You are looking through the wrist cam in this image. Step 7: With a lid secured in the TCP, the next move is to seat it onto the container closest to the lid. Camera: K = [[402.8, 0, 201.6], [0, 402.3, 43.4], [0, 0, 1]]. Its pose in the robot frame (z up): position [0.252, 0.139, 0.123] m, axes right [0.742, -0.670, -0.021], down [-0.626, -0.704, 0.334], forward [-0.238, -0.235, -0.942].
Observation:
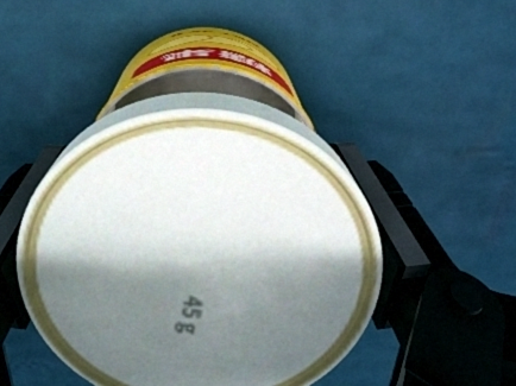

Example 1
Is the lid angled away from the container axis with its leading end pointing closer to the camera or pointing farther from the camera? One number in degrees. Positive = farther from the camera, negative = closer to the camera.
5

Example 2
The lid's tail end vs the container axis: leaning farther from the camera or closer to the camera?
closer

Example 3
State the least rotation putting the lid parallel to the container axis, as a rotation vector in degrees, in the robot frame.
[4, -4, 0]

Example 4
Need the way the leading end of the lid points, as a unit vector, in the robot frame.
[-0.06, -0.07, -1.00]

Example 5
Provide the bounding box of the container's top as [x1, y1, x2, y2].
[84, 65, 323, 264]

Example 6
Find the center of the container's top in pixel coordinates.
(202,174)

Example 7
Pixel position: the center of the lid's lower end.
(199,247)

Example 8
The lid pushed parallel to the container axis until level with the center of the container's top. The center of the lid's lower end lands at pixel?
(201,164)

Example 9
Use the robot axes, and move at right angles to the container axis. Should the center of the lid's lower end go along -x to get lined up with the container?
yes

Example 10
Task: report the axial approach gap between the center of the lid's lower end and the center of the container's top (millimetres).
30.7 mm

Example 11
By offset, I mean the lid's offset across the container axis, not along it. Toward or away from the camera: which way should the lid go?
Away from the camera

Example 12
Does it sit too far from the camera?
No.

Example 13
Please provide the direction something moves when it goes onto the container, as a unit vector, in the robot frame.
[0.00, 0.00, -1.00]

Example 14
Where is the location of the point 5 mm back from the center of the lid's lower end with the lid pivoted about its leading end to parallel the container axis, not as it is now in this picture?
(198,266)

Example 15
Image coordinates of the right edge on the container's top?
(322,178)
